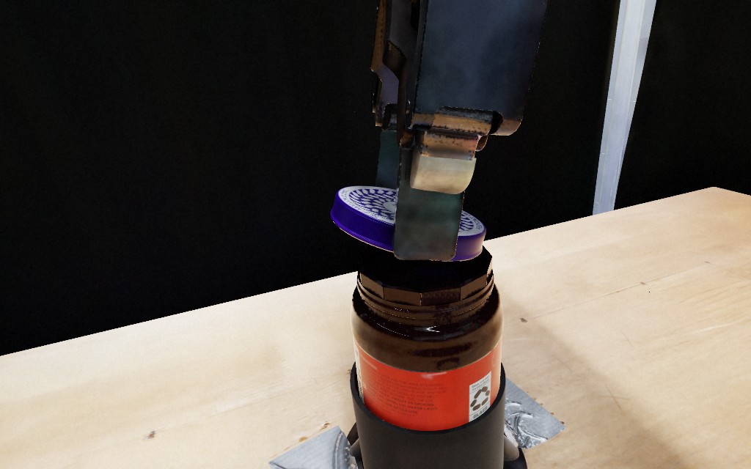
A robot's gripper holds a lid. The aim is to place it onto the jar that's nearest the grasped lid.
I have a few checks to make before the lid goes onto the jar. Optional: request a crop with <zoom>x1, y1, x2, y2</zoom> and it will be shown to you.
<zoom>250, 130, 530, 410</zoom>
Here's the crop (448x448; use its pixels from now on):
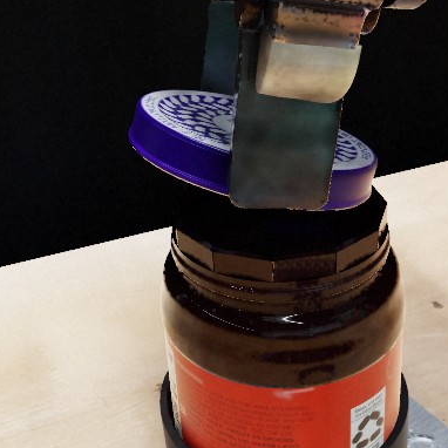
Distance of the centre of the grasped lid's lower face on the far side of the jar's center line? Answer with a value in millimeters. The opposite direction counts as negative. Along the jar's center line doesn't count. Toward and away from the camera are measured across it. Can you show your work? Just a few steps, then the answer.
Bottom at (249, 158), jar at (276, 202)
Gap along the axis ≈ 14.2 mm
Pushed straight on, it lands at (251, 205)
Its miss has a component of 1.6 px toward the camera
Scale that way ≈ 1.67 px/mm
Offset = 1.6 / 1.67 = 1.0 mm
Answer: -1.0
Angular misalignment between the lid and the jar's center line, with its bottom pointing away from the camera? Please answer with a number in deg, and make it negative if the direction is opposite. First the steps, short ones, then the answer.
Bottom at (249, 158)
10 mm back along its center line: (258, 123)
If it were straight, that would be at (247, 123)
The difference has a component of 1.5 px away from the camera
At about 1.33 px/mm, that's 1.5 / 1.33 = 1.1 mm
Its rear end leans asin(1.1 / 10) = 6° that way, so its bottom points toward the camera
Answer: -6
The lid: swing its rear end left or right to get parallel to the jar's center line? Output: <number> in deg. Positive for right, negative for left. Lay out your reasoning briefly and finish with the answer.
Bottom at (249, 158)
10 mm back along its center line: (258, 123)
If it were straight, that would be at (247, 123)
The difference has a component of 10.8 px right
At about 3.81 px/mm, that's 10.8 / 3.81 = 2.8 mm
Its rear end leans asin(2.8 / 10) = 16° that way, so its bottom points left
Answer: -16
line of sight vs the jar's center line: 62 degrees
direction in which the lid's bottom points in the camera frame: [-0.21, 0.93, 0.31]
